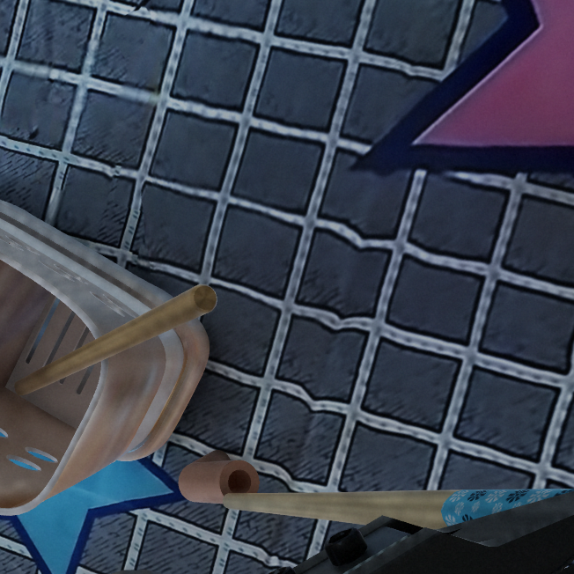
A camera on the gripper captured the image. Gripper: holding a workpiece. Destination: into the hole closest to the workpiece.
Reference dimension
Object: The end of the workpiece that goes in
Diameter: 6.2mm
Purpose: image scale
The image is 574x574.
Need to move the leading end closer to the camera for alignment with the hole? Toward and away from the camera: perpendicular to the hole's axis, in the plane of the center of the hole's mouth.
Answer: No
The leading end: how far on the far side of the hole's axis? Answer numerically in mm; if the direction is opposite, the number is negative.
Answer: -5
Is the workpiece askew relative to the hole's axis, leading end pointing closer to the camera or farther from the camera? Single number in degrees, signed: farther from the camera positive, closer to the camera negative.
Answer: +7
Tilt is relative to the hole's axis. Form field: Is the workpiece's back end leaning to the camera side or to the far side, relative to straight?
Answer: The back end leans 7° to the camera side.
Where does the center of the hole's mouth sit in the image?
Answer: (239, 482)
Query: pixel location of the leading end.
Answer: (229, 500)
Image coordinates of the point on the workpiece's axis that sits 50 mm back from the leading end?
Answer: (272, 503)
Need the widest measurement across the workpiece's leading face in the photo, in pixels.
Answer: 16 px
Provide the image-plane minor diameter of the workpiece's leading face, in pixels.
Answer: 15 px
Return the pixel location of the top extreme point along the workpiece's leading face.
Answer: (229, 493)
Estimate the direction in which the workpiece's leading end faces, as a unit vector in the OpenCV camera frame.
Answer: [-0.29, 0.18, 0.94]
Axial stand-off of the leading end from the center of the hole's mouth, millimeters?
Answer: 3 mm
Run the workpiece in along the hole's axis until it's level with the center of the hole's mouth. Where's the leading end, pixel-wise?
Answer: (226, 500)
